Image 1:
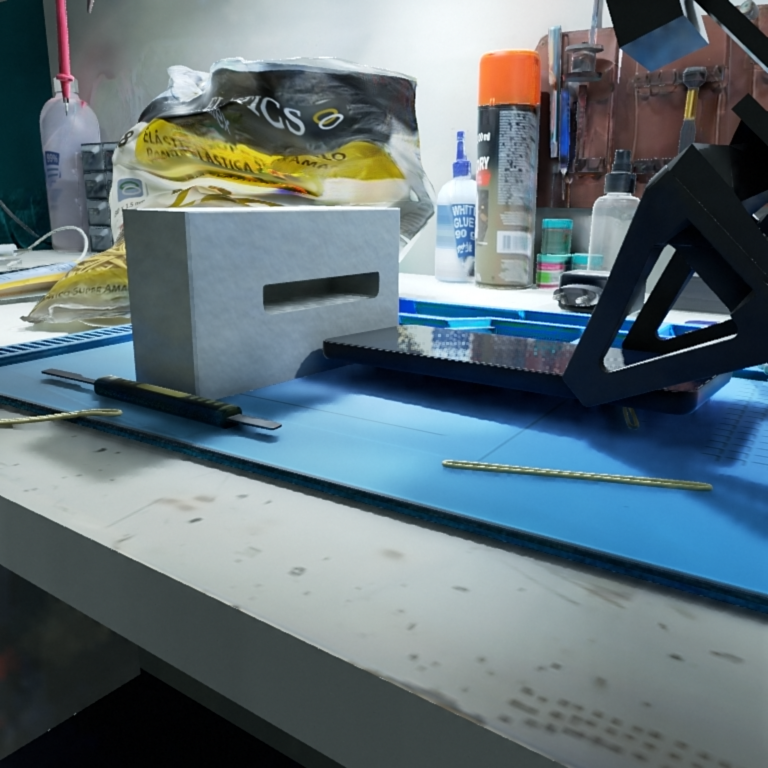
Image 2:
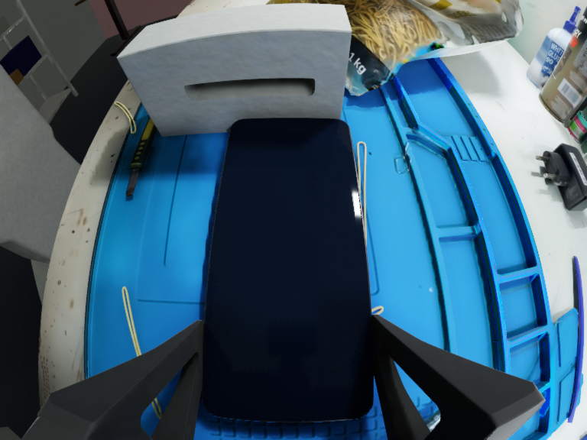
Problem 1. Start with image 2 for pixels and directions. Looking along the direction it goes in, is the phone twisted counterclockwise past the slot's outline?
No.

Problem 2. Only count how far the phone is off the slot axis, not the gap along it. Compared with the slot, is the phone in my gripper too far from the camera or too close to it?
It's too far from the camera.

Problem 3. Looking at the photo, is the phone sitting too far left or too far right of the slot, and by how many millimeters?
Too far right, 29.6 mm

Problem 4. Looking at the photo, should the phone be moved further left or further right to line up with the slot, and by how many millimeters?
Further left, 29.6 mm

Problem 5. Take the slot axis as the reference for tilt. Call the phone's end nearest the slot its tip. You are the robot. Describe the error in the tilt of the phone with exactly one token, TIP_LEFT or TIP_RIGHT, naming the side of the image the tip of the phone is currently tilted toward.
TIP_LEFT
